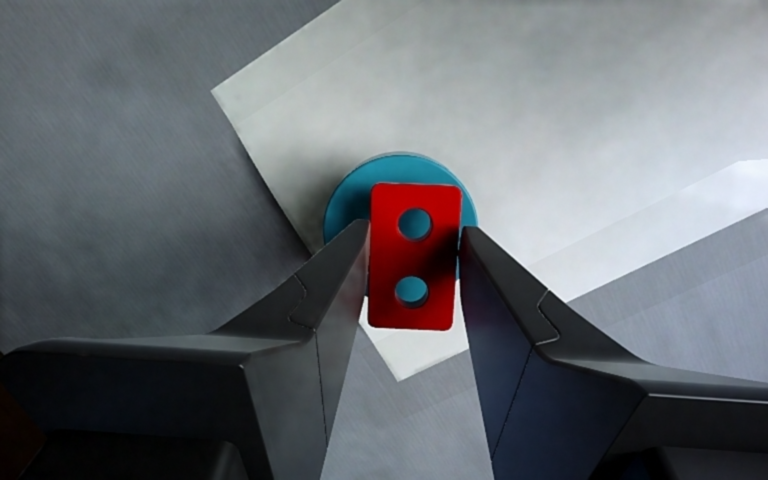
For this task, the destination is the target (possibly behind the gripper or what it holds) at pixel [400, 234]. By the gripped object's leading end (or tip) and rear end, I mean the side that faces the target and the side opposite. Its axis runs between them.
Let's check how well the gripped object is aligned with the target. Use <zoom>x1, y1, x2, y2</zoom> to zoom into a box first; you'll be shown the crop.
<zoom>250, 70, 580, 400</zoom>
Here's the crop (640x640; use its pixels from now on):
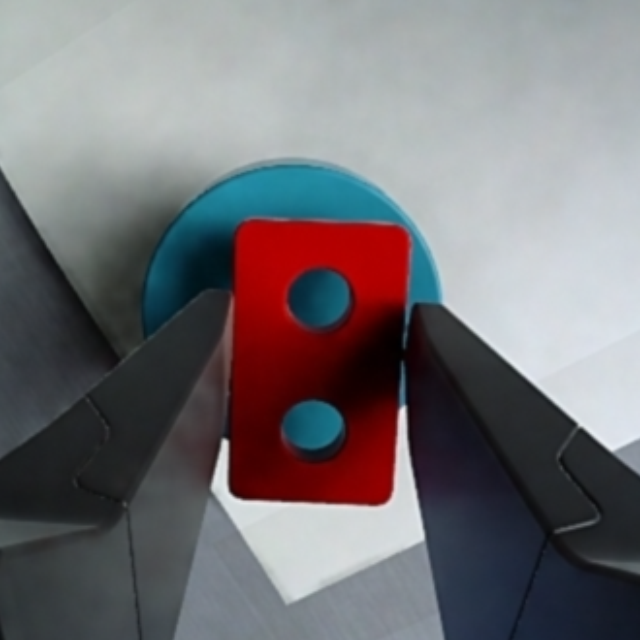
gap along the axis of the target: 11.1 mm
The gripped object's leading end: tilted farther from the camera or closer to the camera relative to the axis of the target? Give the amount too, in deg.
farther, 7°
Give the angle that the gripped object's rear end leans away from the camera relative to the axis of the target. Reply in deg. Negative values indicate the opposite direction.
-7
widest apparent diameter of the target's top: 304 px
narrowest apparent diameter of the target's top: 290 px
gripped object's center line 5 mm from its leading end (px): (315, 365)
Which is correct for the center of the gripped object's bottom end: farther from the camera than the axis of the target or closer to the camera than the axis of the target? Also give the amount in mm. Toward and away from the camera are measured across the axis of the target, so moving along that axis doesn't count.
farther, 3.2 mm
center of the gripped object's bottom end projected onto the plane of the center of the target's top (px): (311, 335)
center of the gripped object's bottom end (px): (314, 357)
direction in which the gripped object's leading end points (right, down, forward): [0.03, -0.19, 0.98]
